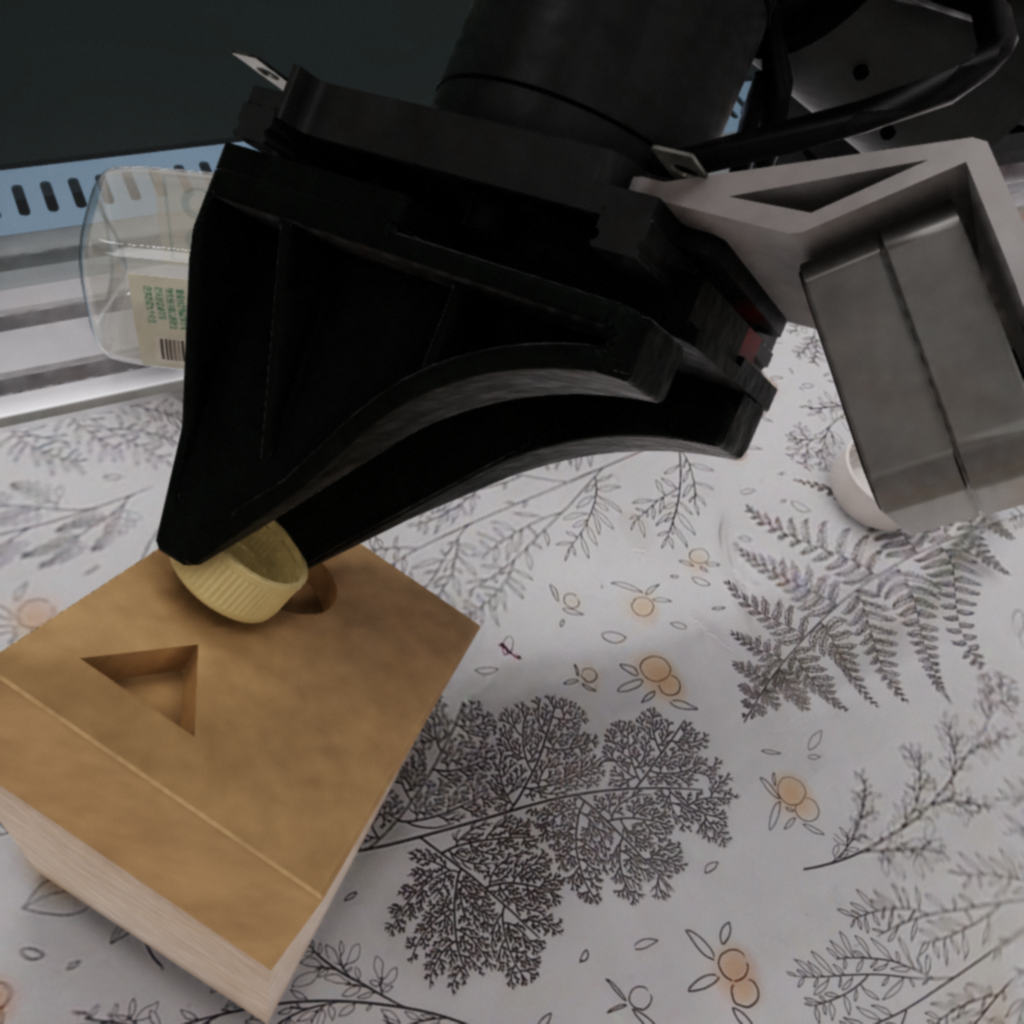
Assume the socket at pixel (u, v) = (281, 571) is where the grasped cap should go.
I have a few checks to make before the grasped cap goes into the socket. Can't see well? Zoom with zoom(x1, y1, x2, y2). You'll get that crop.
zoom(0, 260, 530, 790)
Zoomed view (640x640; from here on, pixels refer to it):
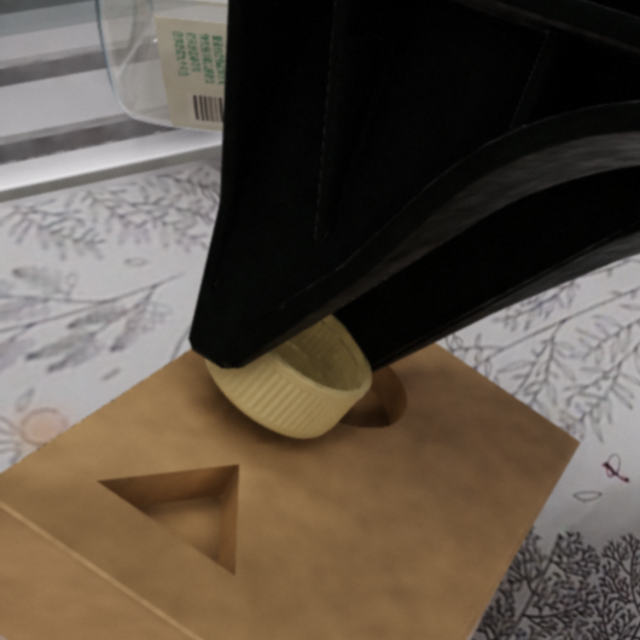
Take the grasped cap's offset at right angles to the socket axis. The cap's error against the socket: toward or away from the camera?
Toward
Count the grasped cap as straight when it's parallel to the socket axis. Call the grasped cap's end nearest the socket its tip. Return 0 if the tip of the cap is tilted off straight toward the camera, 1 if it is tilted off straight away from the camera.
0
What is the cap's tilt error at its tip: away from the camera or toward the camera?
The tip is off by 5° toward the camera.
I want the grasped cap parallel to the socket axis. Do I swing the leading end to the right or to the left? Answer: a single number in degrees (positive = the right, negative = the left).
11
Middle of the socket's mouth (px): (339, 376)
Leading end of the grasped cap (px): (266, 384)
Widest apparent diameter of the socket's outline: 150 px
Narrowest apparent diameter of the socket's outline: 80 px
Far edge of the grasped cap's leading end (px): (284, 354)
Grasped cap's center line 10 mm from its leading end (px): (297, 349)
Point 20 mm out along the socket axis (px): (381, 305)
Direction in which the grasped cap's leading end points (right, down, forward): [-0.67, 0.69, 0.26]
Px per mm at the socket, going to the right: 4.7
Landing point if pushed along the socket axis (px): (256, 403)
